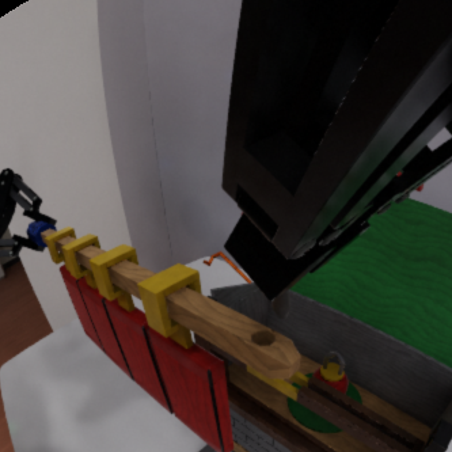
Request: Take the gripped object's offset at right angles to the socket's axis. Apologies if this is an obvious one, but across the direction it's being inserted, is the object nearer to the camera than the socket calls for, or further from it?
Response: further

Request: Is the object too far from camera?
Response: Yes

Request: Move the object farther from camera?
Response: No

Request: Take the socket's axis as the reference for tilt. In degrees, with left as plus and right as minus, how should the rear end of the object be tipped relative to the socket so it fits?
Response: -8°

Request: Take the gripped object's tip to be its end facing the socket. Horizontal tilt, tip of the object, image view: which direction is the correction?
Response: Left

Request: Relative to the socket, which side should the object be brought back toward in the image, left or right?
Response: Left

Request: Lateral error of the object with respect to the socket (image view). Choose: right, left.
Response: Right

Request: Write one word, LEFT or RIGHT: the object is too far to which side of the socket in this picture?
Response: RIGHT
